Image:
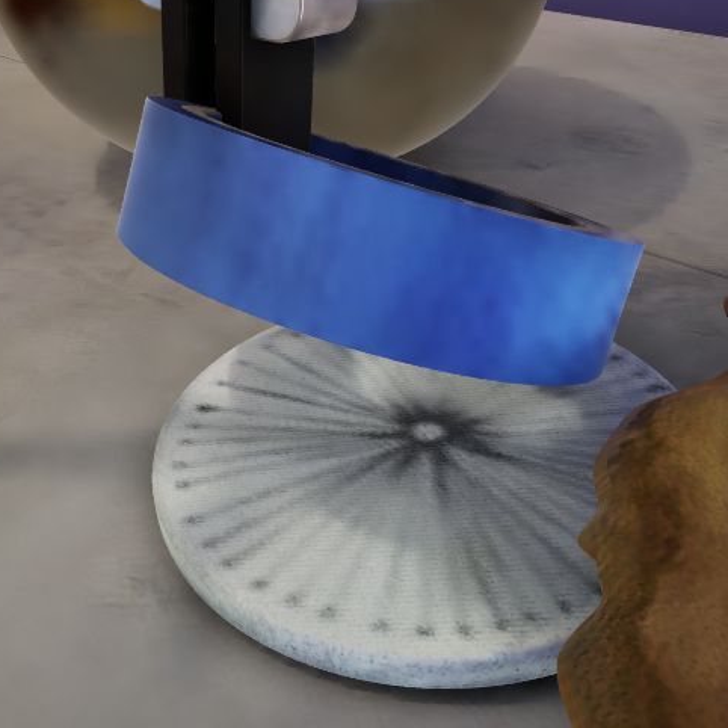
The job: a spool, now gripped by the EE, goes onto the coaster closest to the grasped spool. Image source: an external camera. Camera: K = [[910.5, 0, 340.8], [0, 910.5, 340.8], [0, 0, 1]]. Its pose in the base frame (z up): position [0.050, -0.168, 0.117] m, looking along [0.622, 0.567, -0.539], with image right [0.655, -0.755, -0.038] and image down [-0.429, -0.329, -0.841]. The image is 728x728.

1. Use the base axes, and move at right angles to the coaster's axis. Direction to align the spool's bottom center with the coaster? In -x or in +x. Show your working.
Move right ≈ 12.3 mm, along [0.62, -0.78, 0.00]
Move away from the camera ≈ -16.4 mm, along [0.78, 0.62, 0.00]
x: 12.3 × 0.62 + -16.4 × 0.78 = -5.2 mm
Answer: -x
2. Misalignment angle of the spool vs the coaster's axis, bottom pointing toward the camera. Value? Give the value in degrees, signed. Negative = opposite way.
19
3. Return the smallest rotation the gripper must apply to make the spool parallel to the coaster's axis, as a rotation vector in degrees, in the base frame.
[-2, -25, 0]
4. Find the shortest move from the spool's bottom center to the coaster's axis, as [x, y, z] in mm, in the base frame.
[-5.2, -19.9, 0.0]
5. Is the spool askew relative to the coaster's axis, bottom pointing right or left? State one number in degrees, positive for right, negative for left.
-17
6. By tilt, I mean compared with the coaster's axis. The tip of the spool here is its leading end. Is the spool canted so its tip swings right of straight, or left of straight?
Left
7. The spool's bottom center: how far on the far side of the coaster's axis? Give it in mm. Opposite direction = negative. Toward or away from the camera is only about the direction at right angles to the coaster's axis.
16.4
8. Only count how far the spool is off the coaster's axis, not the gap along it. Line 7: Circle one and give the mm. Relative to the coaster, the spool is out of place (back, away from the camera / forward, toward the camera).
Back, away from the camera, 16.4 mm
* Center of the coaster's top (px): (428, 432)
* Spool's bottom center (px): (362, 290)
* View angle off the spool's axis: 80°
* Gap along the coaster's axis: 21.8 mm
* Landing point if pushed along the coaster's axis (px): (365, 382)
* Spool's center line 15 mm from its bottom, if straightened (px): (360, 219)
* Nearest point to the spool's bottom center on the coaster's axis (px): (430, 335)
